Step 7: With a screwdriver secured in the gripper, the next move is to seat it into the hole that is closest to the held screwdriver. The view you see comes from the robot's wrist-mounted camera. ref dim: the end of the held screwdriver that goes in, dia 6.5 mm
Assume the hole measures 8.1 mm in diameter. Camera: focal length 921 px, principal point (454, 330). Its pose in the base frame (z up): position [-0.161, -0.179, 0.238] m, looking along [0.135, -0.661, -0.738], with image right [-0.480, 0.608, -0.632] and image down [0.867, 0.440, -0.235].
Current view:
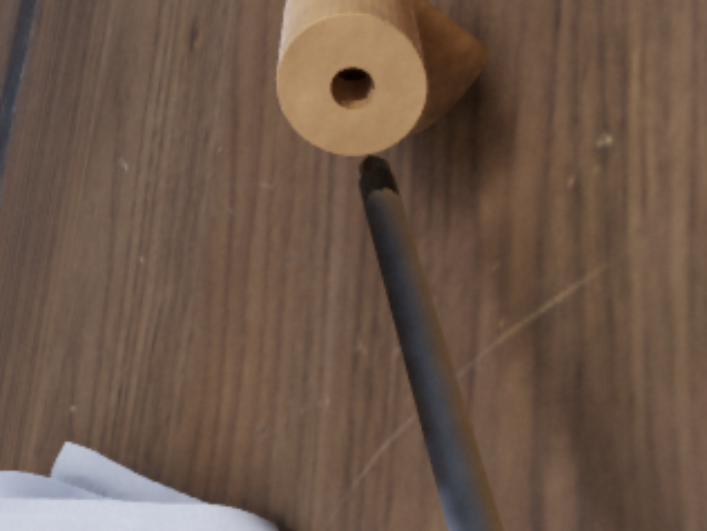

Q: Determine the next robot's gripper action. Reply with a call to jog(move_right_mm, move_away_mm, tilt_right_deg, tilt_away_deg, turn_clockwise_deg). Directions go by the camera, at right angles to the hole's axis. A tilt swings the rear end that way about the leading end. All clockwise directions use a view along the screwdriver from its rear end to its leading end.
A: jog(-2.5, -9.4, -7, -7, 0)

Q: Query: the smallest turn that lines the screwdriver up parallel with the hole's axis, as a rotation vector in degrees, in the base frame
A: [9, -4, 0]

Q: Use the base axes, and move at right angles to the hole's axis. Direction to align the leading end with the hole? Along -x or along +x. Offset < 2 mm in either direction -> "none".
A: -x

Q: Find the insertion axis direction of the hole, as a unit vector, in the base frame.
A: [-0.38, -0.85, -0.37]

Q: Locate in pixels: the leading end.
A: (370, 160)

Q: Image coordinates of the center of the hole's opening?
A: (352, 88)

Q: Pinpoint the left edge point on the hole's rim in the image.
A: (330, 89)

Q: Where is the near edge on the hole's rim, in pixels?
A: (351, 67)

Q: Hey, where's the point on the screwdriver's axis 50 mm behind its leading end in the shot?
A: (426, 357)

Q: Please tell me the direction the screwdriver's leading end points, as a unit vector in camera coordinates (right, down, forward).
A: [-0.22, -0.70, 0.68]

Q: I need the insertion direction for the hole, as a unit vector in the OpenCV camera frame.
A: [-0.10, -0.62, 0.78]

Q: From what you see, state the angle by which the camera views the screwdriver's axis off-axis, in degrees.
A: 35.5 degrees

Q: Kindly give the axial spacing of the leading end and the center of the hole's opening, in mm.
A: 10.0 mm

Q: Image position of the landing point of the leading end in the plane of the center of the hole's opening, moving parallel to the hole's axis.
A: (368, 135)
